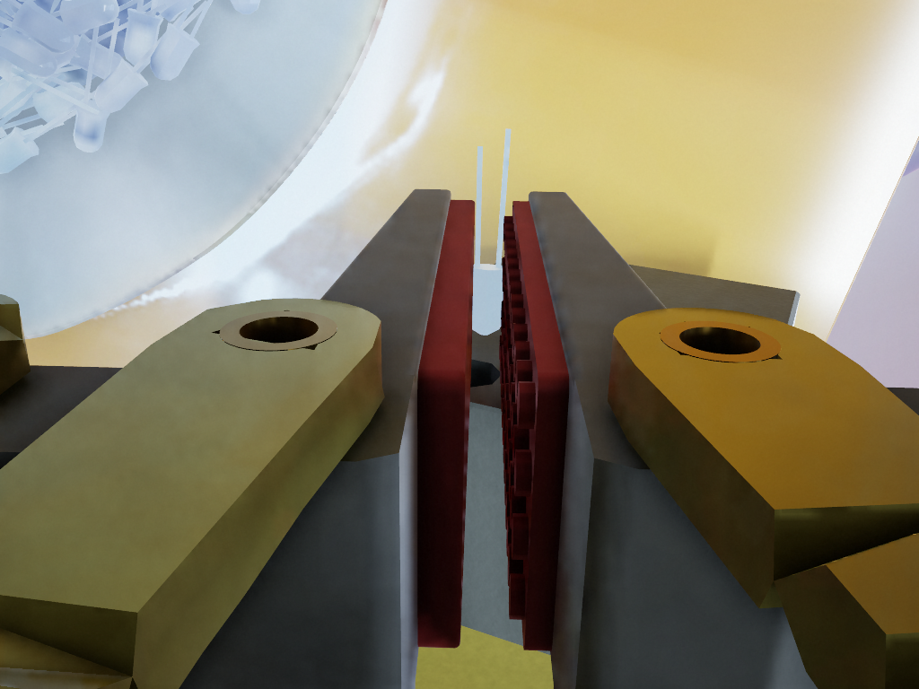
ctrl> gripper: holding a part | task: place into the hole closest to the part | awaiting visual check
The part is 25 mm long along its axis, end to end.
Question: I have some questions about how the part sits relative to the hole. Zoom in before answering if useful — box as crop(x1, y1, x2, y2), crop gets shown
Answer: crop(230, 130, 640, 540)
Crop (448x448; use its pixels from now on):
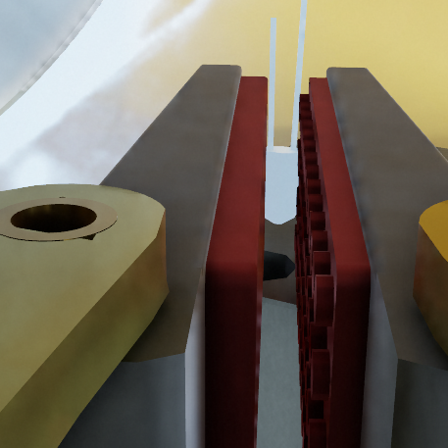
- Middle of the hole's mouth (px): (259,265)
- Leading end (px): (277,223)
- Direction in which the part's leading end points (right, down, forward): [-0.05, 0.97, 0.22]

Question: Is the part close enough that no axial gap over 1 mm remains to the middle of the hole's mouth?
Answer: No
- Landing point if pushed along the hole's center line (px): (274,288)
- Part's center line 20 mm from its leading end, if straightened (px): (286,50)

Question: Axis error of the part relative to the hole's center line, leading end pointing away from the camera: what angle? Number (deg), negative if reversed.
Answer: -11

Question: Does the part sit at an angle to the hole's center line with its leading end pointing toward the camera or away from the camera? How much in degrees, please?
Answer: Toward, 11°

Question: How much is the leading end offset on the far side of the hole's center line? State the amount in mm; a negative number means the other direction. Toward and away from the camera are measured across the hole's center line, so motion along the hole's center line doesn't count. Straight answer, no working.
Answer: -6.4

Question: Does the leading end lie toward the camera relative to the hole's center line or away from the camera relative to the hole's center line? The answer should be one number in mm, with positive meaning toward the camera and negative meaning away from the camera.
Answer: 6.4
